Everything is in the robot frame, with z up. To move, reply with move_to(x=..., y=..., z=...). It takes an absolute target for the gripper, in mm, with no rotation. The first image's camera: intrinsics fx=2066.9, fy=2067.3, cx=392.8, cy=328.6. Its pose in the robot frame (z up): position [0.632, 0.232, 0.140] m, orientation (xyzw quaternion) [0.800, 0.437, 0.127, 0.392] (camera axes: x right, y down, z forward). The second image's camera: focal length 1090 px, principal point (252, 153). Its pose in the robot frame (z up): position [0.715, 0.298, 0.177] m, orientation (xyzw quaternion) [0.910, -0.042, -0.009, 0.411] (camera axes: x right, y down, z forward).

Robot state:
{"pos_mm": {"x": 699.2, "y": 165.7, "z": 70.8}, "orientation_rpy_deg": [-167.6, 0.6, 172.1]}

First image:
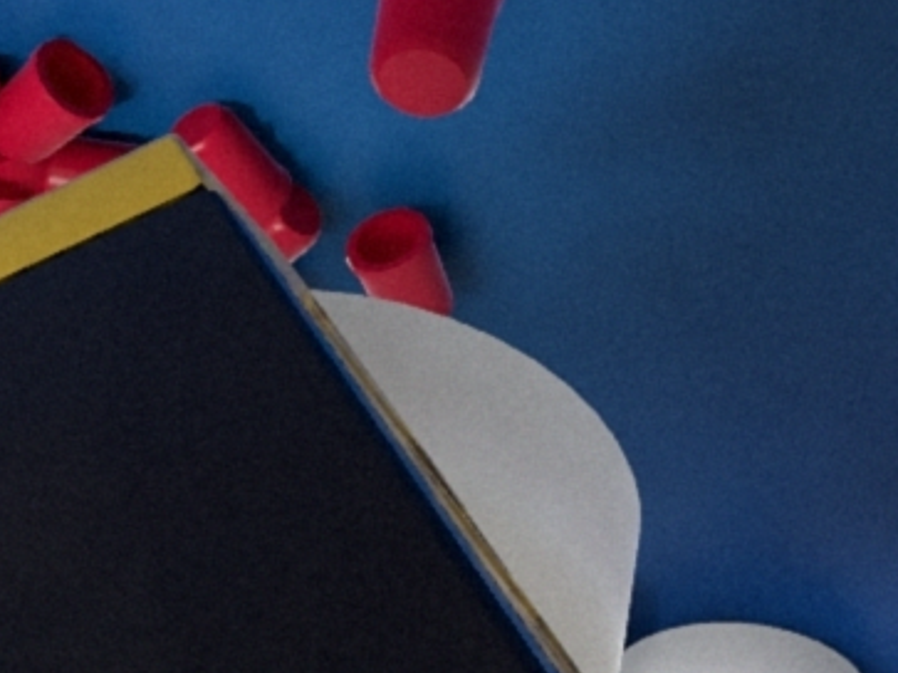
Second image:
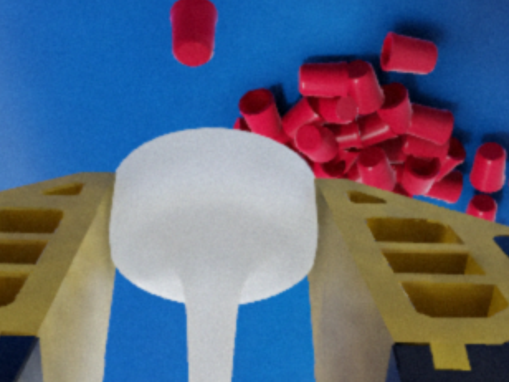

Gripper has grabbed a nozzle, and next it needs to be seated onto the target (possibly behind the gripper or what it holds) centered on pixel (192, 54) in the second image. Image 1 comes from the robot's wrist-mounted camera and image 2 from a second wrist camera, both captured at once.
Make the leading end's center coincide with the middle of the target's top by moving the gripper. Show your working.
Now at {"x": 699.2, "y": 165.7, "z": 70.8}
Move by {"x": -3.7, "y": 2.5, "z": -29.1}
x: 699.2 - 3.7 = 695.5
y: 165.7 + 2.5 = 168.2
z: 70.8 - 29.1 = 41.7
Answer: move_to(x=695.5, y=168.2, z=41.7)
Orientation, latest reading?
[-167.6, 0.6, 172.1]
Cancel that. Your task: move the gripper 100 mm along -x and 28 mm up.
move_to(x=599.2, y=165.7, z=98.8)
